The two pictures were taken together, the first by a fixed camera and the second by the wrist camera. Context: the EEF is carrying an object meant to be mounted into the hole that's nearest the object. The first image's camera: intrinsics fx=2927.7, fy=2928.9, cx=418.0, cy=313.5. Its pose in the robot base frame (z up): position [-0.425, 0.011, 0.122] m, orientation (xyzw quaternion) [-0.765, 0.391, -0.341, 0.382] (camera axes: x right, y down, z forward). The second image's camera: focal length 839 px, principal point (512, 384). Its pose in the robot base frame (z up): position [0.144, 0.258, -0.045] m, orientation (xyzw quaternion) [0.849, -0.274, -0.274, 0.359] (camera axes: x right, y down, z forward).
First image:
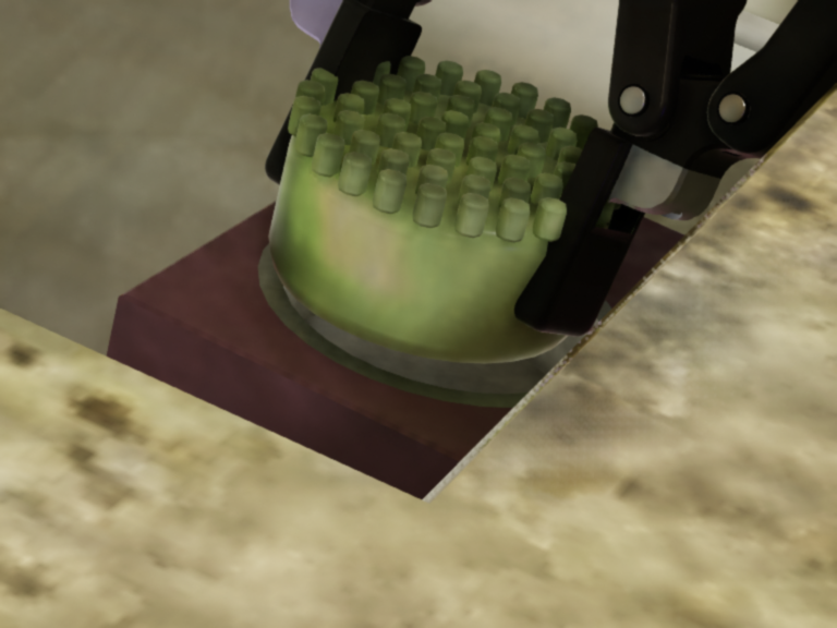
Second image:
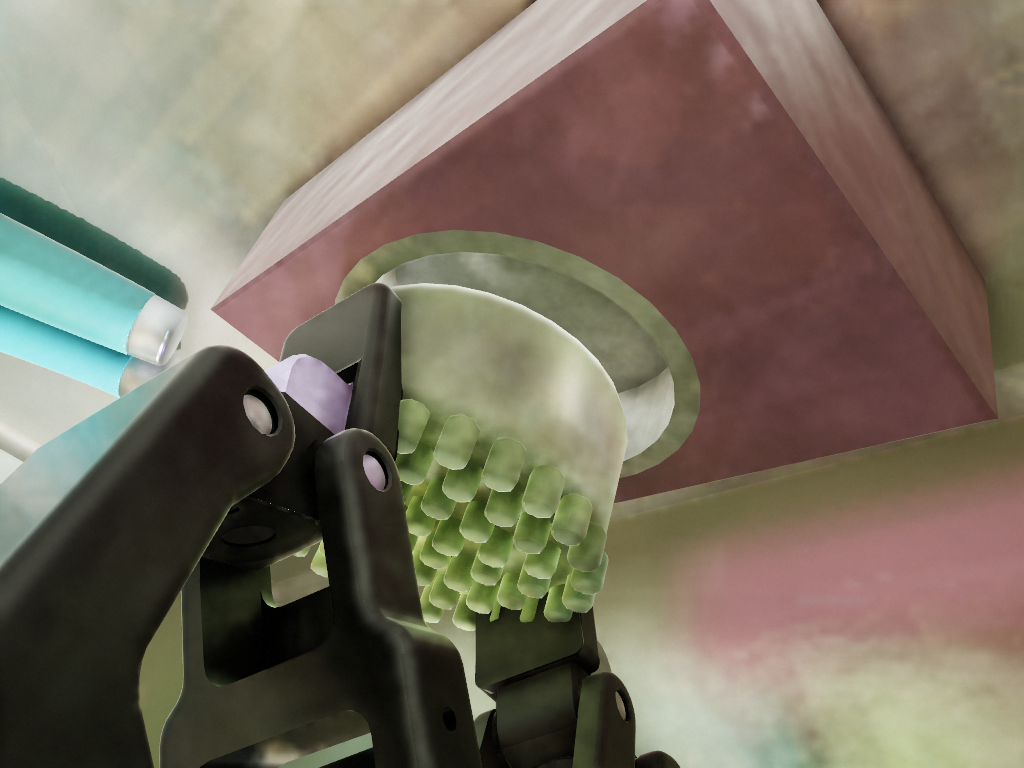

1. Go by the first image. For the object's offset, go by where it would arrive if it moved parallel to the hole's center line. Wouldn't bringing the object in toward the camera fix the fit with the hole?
No

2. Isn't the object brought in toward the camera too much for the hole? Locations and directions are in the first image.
Yes

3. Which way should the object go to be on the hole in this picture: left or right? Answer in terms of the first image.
right

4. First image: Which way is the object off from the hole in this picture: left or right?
left

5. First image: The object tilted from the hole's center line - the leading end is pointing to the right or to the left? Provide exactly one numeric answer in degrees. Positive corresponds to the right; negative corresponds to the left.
0

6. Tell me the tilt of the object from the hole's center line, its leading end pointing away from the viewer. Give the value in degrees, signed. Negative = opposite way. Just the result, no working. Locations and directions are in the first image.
-1
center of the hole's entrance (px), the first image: (443, 304)
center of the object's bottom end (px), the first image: (422, 290)
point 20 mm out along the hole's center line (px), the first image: (467, 213)
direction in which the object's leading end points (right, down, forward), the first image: [-0.22, 0.86, 0.45]
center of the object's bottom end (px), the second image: (474, 391)
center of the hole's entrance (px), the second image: (510, 376)
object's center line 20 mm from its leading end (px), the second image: (442, 475)
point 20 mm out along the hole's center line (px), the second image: (480, 460)
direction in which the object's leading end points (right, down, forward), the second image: [0.26, -0.74, 0.61]
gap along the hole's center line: 4.0 mm
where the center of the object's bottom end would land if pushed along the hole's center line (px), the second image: (480, 376)
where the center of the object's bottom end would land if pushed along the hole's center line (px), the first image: (417, 308)

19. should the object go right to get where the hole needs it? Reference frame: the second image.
yes

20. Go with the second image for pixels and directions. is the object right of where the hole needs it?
no

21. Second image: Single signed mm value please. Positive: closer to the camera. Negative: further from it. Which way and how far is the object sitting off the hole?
-3.3

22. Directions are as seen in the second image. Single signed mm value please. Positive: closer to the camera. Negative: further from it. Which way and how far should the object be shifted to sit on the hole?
3.3
